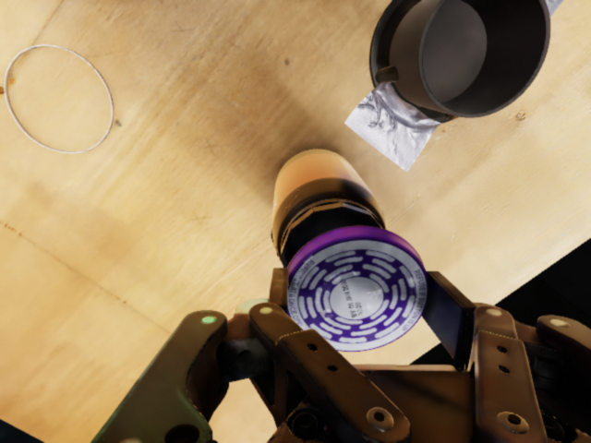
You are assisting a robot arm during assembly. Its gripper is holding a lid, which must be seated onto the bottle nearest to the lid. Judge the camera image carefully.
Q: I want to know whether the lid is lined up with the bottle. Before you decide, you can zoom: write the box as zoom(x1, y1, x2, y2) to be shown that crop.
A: zoom(220, 170, 450, 400)
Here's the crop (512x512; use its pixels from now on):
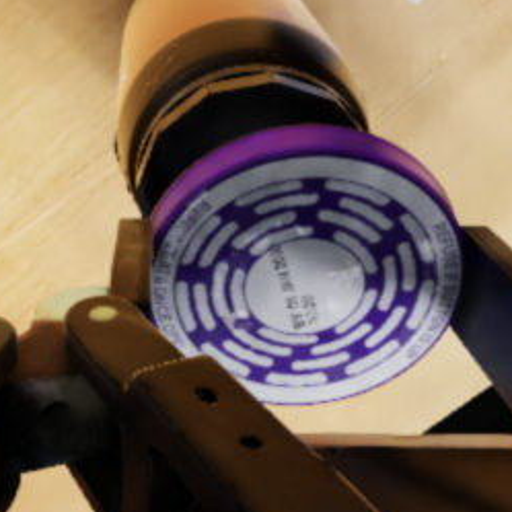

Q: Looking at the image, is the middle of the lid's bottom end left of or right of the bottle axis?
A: right

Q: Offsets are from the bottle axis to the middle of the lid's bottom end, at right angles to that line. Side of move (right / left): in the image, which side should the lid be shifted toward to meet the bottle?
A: Left

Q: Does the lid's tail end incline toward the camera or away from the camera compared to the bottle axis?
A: away

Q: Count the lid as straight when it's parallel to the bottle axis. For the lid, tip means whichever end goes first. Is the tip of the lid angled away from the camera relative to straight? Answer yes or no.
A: no

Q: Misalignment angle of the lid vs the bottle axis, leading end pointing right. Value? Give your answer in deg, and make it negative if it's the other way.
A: 3

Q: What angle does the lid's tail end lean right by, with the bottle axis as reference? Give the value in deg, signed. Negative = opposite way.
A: -3

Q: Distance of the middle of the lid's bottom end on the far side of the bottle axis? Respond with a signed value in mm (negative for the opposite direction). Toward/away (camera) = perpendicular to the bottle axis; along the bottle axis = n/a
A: 2.6

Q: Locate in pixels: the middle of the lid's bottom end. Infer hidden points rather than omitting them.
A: [298, 262]

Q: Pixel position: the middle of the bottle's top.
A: [259, 197]

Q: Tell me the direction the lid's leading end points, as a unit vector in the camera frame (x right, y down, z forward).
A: [-0.01, -0.45, 0.89]

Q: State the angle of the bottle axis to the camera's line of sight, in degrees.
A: 30

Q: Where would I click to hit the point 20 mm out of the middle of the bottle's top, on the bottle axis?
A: [273, 241]

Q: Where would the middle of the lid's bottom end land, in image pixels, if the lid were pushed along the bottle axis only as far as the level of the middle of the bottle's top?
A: [277, 202]

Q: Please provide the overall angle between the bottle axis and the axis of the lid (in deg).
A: 5
